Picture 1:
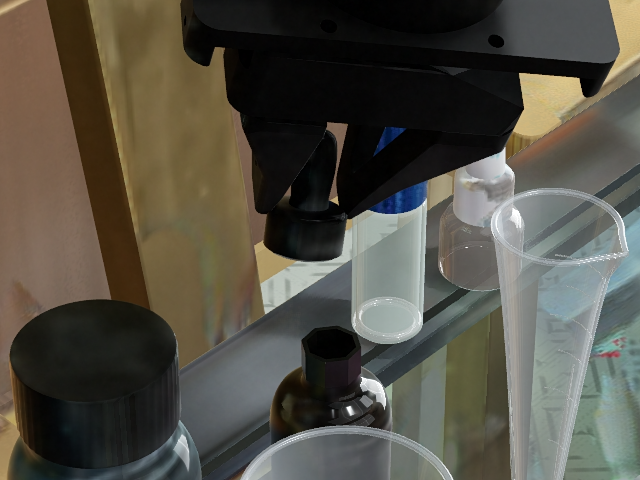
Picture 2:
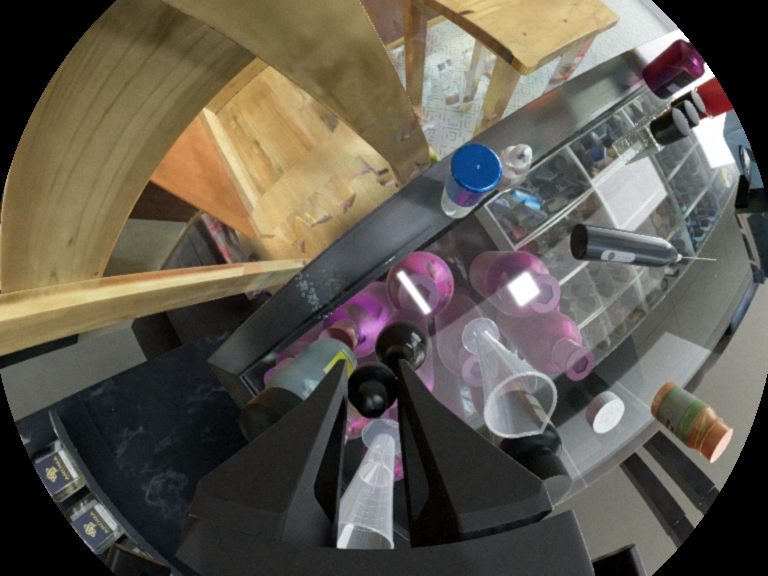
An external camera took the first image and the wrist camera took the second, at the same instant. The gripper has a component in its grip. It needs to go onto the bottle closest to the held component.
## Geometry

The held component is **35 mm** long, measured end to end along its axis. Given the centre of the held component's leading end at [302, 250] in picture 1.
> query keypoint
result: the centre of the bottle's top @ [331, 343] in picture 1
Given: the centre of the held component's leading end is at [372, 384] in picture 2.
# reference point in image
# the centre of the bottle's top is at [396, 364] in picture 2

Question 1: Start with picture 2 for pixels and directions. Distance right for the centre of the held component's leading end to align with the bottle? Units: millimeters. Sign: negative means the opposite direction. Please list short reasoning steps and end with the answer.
Leading end at [372, 384], bottle at [396, 364]
Gap along the axis ≈ 31.3 mm
Pushed straight on, it lands at [383, 358]
Its miss has a component of 14.2 px left
Scale that way ≈ 1.76 px/mm
Offset = 14.2 / 1.76 = 8.1 mm
Final answer: 8.1
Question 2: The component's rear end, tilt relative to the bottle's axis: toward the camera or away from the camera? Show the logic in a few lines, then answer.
Leading end at [372, 384]
30 mm back along its center line: [371, 403]
If it were straight, that would be at [356, 420]
The difference has a component of 18.9 px toward the camera
At about 2.19 px/mm, that's 18.9 / 2.19 = 8.6 mm
Its rear end leans asin(8.6 / 30) = 17° that way, so its leading end points away from the camera
Final answer: toward
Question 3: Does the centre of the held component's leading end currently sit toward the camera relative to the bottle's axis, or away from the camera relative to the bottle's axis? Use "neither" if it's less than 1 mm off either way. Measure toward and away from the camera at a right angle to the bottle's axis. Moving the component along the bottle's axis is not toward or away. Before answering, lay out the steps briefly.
Picture 2: leading end at [372, 384], bottle at [396, 364]
Picture 1: leading end at [302, 250], bottle at [331, 343]
Let g be the gap along the axis, d the offset away from picture 2's camera, and s the offset to the right in picture 2
s ≈ -8.0 mm
In picture 2 it looks 12.0 mm out along the axis: 0.41 g + 0.91 d + 0.06 s = 12.0
In picture 1 it looks 25.6 mm out along the axis: 0.79 g - 0.61 d - 0.07 s = 25.6
Solving: g = 31.4 mm, d = -0.4 mm
Final answer: neither
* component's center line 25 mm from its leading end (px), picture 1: [314, 163]
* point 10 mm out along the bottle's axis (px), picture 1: [331, 315]
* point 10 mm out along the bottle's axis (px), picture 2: [394, 371]
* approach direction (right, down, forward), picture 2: [0.16, -0.13, 0.98]
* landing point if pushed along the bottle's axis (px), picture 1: [303, 340]
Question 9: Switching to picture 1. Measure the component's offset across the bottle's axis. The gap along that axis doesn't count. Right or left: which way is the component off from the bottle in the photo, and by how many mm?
Left, 7.9 mm
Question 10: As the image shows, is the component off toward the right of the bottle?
No
